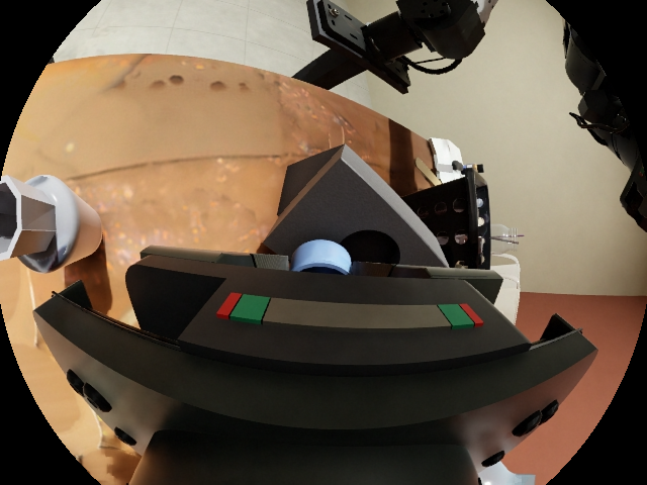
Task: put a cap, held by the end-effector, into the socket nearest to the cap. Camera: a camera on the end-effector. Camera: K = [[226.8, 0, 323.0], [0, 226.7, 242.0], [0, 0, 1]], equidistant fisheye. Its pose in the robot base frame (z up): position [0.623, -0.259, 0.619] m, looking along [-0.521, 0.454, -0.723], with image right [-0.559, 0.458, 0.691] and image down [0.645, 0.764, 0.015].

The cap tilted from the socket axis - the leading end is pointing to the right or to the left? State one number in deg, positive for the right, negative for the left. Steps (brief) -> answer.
Leading end at (321, 262)
10 mm back along its center line: (320, 275)
If it were straight, that would be at (318, 274)
The difference has a component of 2.3 px to the right
At about 1.97 px/mm, that's 2.3 / 1.97 = 1.2 mm
Its rear end leans asin(1.2 / 10) = 7° that way, so its leading end points to the left
So: -7
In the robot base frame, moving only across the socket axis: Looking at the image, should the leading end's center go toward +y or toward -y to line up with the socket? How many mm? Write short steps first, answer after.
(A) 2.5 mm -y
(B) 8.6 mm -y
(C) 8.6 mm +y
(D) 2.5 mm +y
Move to the right ≈ 24.8 mm, along [-0.44, 0.48, 0.76]
Move away from the viewer ≈ -3.8 mm, along [0.24, 0.88, -0.42]
y: 24.8 × 0.48 + -3.8 × 0.88 = 8.6 mm
So: C
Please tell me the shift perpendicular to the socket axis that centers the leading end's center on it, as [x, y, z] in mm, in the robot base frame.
[-11.8, 8.7, 20.4]
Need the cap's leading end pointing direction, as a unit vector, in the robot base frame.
[-0.81, -0.08, -0.58]
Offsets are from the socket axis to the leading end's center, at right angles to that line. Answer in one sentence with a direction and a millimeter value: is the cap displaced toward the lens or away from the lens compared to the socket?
It is displaced 3.8 mm away from the lens.
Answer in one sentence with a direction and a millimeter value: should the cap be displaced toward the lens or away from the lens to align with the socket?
It should be displaced 3.8 mm toward the lens.
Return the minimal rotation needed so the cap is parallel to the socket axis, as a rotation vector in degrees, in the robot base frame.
[2, 5, -4]
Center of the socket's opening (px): (367, 258)
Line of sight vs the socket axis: 38°
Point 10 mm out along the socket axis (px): (368, 270)
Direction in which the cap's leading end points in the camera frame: [0.02, -0.59, 0.81]
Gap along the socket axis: 2.4 mm
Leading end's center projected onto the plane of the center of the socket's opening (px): (321, 259)
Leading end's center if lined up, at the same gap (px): (367, 261)
